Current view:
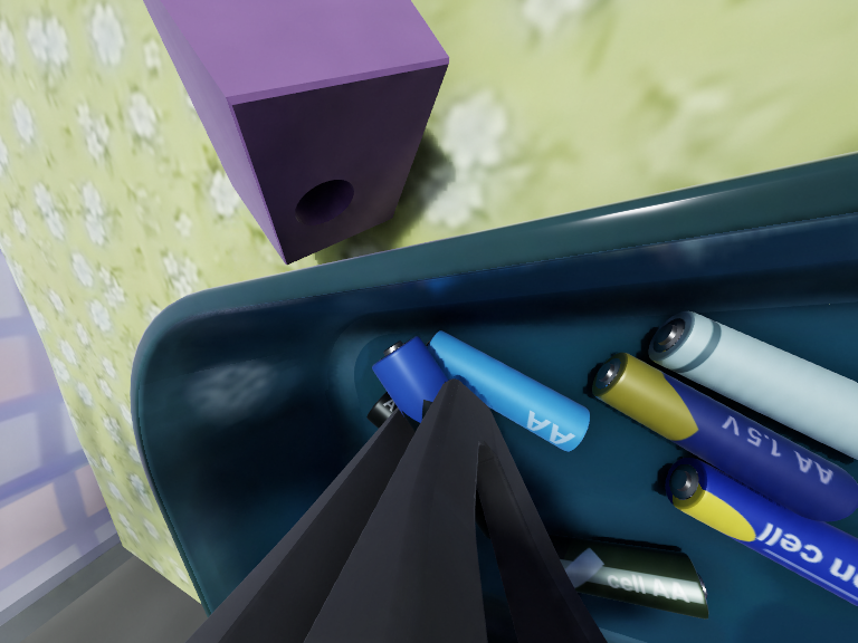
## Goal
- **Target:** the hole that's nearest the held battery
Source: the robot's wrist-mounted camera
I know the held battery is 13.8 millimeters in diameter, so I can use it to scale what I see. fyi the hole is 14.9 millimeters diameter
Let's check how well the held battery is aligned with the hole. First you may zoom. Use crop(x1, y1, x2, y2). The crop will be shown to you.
crop(120, 130, 510, 520)
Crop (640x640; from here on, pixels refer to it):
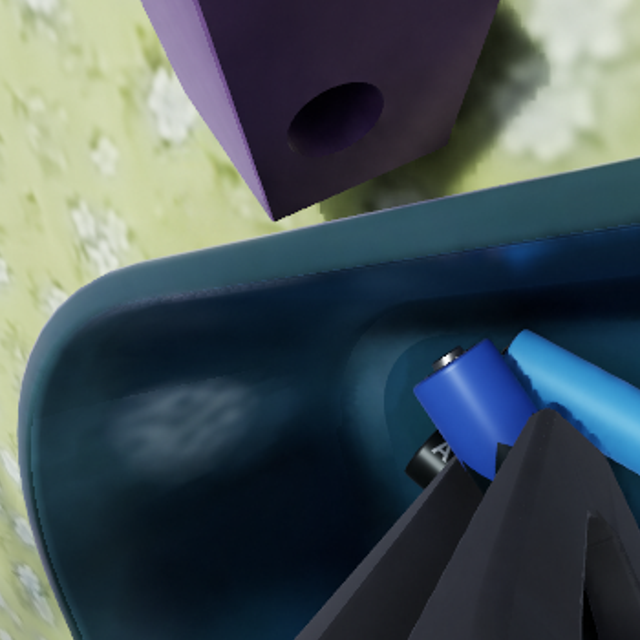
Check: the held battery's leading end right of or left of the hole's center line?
left
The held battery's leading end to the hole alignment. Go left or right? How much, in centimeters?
0.59 cm right
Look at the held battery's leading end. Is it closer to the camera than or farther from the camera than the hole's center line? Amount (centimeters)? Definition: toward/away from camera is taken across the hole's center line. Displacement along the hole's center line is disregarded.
0.48 cm farther
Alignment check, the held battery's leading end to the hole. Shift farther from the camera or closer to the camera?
closer
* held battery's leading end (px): (445, 354)
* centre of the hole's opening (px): (337, 122)
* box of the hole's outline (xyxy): [287, 82, 383, 157]
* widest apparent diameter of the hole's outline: 107 px
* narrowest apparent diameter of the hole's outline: 60 px
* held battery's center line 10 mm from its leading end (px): (482, 409)
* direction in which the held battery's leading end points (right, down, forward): [-0.56, -0.83, 0.01]
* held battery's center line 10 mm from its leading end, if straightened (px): (482, 409)
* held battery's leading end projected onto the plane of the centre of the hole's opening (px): (312, 157)
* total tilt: 0 degrees
